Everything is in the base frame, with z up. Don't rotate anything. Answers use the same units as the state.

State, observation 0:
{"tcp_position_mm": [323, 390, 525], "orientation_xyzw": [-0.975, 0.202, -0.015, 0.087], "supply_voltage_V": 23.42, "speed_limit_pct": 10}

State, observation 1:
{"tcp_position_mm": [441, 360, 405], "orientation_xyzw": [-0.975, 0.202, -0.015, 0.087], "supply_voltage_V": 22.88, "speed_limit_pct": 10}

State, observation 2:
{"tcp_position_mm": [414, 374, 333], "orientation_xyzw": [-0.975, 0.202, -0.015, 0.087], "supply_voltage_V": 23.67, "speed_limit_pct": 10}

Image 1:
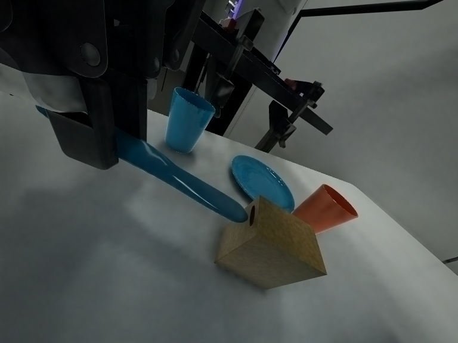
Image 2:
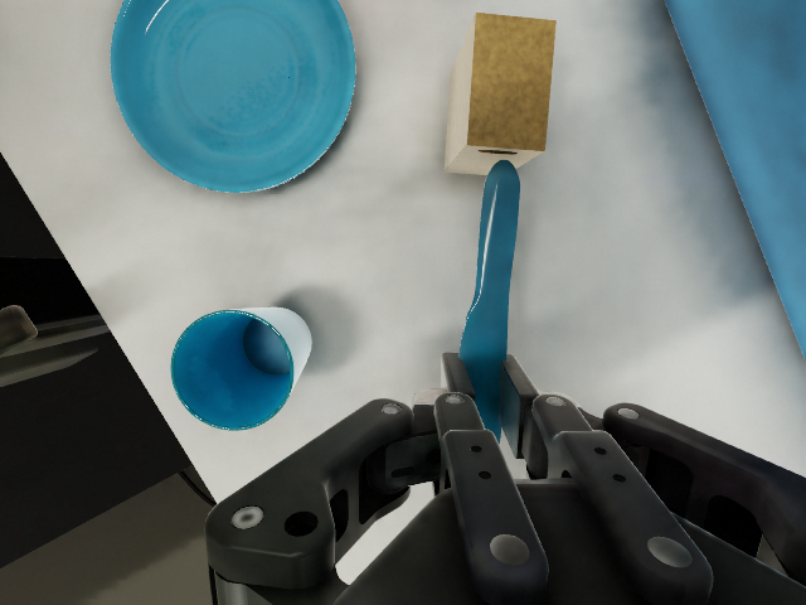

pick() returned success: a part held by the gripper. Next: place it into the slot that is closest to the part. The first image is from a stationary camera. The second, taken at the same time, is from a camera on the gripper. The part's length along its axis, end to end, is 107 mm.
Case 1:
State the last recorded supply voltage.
23.67 V

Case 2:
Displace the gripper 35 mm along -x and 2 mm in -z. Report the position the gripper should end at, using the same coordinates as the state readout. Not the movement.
[379, 374, 331]
